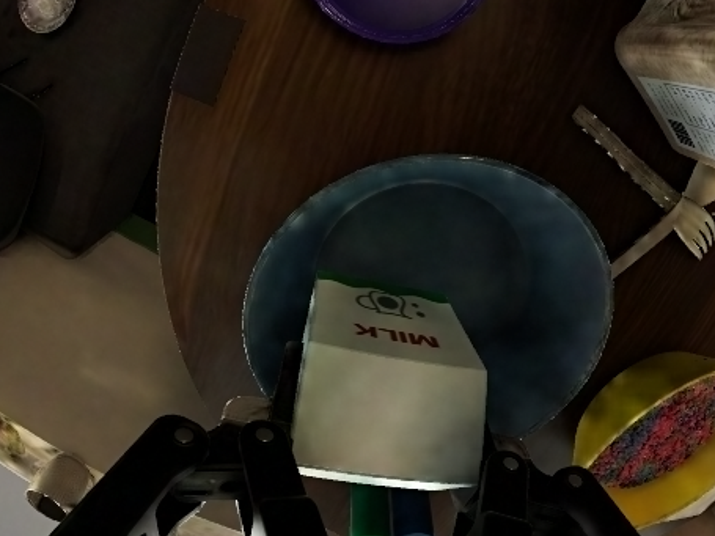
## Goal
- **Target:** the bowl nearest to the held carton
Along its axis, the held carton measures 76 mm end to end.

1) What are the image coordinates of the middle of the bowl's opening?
(436, 346)

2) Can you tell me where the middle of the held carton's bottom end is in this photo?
(368, 340)

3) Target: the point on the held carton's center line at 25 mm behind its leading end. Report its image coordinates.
(372, 374)

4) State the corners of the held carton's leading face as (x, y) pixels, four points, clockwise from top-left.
(317, 268), (446, 293), (412, 399), (294, 380)

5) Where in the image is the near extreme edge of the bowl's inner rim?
(417, 162)

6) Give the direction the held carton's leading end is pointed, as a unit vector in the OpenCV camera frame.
[-0.09, -0.17, 0.98]

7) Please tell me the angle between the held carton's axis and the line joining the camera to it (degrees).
28.8

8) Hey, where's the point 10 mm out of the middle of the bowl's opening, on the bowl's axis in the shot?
(439, 359)

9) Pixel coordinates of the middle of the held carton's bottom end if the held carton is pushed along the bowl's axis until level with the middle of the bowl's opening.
(367, 314)

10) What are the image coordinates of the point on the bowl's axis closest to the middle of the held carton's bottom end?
(442, 372)

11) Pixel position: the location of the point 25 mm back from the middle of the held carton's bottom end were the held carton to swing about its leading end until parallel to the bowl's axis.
(369, 381)

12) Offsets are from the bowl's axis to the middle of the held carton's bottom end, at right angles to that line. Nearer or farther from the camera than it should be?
nearer

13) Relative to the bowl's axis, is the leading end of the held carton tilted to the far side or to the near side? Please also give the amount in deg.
6.5° to the far side

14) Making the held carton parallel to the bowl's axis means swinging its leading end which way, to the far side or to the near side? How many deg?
6.5° to the near side

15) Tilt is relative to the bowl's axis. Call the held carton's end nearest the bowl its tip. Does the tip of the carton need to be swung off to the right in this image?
Yes.

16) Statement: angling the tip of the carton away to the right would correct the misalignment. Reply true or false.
true

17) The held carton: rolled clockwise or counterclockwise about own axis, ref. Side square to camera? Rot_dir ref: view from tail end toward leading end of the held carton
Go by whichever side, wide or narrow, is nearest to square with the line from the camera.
Clockwise
